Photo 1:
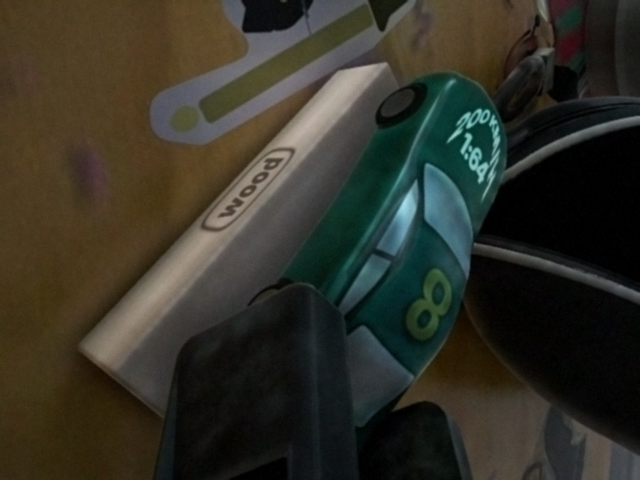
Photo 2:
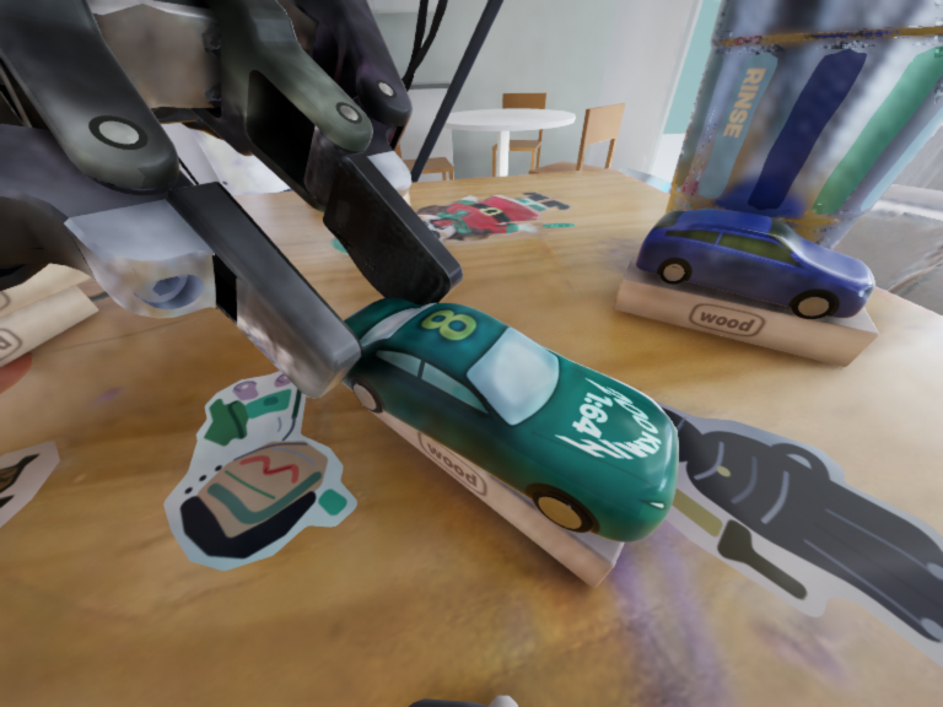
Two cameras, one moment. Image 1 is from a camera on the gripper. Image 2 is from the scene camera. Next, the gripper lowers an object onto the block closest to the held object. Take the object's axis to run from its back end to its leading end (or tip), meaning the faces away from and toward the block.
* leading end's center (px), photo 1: [354, 249]
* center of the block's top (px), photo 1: [308, 239]
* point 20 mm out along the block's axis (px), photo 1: [395, 254]
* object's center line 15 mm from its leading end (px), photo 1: [422, 258]
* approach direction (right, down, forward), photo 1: [-0.68, -0.11, 0.73]
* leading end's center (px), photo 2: [479, 413]
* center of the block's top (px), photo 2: [481, 411]
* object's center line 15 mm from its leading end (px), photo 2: [481, 362]
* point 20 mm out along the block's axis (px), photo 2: [481, 350]
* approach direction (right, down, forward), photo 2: [0.02, 0.75, 0.66]
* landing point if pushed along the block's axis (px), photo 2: [480, 430]
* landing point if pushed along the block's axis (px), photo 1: [330, 245]
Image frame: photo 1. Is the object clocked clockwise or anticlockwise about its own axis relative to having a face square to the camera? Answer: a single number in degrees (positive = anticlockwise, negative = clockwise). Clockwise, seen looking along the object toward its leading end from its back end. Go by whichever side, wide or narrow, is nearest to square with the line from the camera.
-32
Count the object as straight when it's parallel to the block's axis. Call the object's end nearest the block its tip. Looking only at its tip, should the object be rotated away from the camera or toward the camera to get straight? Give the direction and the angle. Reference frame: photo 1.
Toward the camera, 2°
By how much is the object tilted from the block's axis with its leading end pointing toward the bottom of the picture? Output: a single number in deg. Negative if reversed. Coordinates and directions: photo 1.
1
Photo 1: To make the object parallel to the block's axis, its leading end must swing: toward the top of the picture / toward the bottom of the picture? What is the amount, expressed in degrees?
1 deg up
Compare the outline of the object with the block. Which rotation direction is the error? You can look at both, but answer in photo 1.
Counterclockwise
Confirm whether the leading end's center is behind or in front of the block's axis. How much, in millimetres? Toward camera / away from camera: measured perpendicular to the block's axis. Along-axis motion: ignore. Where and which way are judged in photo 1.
5.5 mm behind
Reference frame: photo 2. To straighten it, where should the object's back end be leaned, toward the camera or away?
It should be leaned toward the camera.
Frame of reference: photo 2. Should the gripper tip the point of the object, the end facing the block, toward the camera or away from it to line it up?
Away from it
